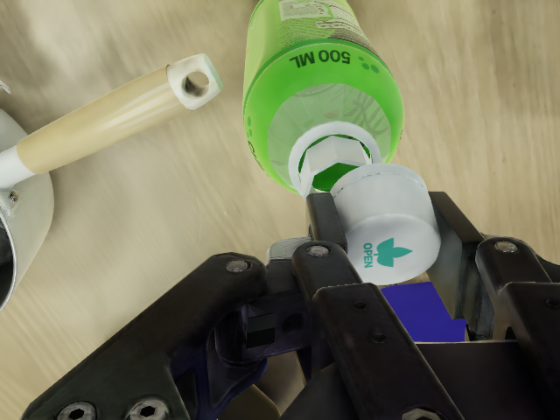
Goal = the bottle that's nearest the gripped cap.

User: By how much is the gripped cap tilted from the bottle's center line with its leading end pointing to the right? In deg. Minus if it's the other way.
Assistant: 5
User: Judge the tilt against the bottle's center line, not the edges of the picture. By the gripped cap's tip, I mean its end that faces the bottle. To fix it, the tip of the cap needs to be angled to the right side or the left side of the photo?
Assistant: It needs to be angled to the left side.
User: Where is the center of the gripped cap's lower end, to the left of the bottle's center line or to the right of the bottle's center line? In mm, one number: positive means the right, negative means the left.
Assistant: 10
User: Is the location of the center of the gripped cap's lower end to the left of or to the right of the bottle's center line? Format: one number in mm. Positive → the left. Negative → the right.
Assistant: -10
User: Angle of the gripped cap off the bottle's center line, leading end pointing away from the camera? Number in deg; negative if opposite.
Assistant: -13
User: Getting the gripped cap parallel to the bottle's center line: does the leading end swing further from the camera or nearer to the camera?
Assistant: Further
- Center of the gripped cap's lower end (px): (376, 200)
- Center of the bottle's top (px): (341, 192)
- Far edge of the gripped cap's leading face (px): (386, 232)
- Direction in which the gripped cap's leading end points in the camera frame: [-0.01, -0.71, 0.70]
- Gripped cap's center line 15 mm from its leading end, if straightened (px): (386, 227)
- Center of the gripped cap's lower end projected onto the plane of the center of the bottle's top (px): (370, 183)
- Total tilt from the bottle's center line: 14°
